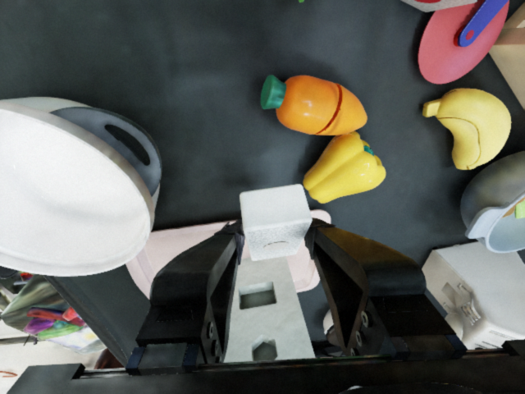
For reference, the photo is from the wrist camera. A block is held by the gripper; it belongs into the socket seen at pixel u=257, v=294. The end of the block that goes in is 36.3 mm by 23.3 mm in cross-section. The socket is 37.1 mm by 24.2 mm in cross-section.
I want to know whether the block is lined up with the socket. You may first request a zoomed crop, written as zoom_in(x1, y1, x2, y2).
zoom_in(180, 130, 390, 340)
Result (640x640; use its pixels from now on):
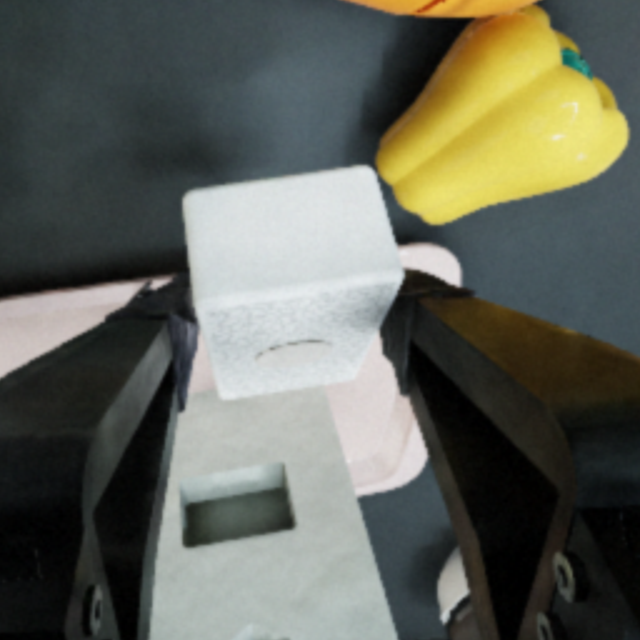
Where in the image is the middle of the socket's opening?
(235, 503)
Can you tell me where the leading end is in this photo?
(281, 348)
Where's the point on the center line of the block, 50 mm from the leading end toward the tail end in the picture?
(284, 277)
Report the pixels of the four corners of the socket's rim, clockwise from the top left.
(178, 479), (283, 461), (297, 528), (182, 549)
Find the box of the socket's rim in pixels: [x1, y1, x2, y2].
[178, 461, 297, 549]
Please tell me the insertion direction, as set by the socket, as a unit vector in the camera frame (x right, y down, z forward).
[0.07, 0.81, 0.59]
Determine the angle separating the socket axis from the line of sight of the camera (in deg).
29.4 degrees
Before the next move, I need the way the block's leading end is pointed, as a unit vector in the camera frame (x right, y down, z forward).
[0.03, 0.48, 0.87]
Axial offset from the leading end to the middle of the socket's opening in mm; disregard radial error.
72.5 mm
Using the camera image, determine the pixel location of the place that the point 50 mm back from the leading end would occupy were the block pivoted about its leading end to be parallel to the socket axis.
(271, 198)
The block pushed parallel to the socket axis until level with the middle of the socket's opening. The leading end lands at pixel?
(291, 493)
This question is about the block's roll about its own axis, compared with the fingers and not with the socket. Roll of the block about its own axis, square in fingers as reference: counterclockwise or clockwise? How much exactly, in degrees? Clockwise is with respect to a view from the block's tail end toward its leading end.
Counterclockwise, 6.4 degrees
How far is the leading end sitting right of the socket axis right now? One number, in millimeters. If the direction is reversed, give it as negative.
18.8
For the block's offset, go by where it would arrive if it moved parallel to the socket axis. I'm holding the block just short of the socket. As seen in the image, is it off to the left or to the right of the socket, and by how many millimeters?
To the right, 18.8 mm
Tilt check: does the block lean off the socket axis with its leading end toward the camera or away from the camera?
Away
